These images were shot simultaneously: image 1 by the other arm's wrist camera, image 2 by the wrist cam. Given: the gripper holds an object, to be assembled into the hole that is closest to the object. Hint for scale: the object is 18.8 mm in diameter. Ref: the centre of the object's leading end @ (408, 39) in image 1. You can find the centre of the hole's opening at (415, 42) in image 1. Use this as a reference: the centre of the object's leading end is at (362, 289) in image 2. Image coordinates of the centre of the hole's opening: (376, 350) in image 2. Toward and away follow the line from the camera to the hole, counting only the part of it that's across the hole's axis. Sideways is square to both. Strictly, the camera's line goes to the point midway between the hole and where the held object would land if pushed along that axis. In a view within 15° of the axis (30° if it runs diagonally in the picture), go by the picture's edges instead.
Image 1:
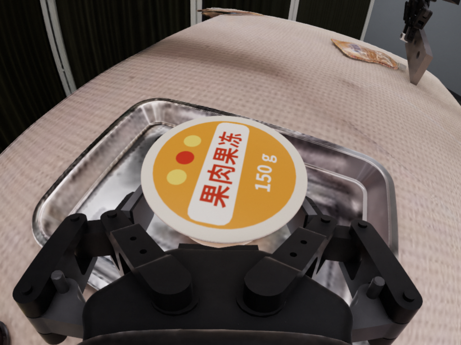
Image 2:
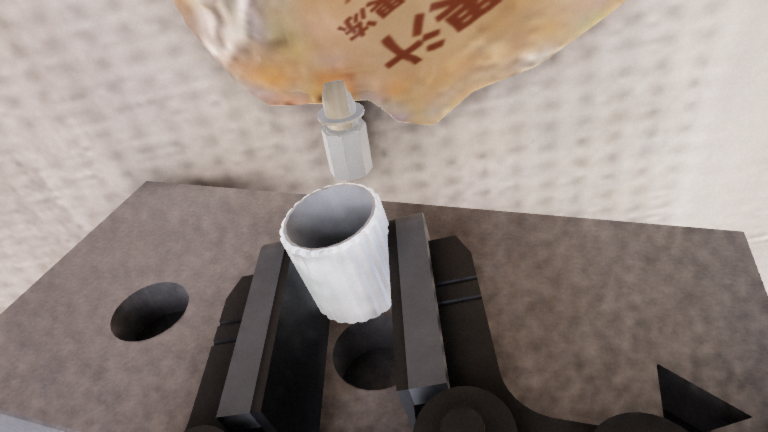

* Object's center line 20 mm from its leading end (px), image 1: (401, 36)
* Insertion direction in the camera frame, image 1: [0.89, 0.37, -0.26]
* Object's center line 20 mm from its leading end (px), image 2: (329, 217)
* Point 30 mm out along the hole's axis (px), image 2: (356, 253)
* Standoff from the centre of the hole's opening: 20 mm
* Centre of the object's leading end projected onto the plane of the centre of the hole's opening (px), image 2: (375, 349)
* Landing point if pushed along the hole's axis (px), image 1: (415, 42)
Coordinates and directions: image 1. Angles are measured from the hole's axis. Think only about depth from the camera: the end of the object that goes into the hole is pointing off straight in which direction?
Away from the camera
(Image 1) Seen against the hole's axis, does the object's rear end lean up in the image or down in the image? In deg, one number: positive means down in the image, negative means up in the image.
-2
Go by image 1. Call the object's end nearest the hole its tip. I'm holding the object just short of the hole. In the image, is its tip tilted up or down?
Down
